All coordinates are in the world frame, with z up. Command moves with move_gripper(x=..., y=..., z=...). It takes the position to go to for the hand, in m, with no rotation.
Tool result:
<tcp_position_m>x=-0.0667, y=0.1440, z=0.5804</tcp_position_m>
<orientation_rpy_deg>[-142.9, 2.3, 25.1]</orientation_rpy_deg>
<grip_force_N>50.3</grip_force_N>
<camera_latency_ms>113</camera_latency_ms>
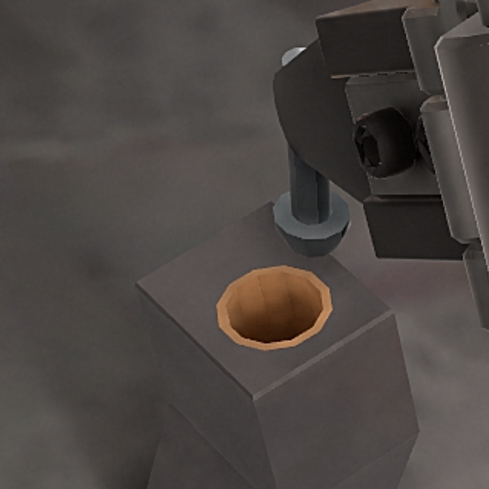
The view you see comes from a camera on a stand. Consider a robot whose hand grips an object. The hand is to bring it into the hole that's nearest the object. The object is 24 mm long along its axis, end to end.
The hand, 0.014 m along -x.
move_gripper(x=-0.0807, y=0.1440, z=0.5804)
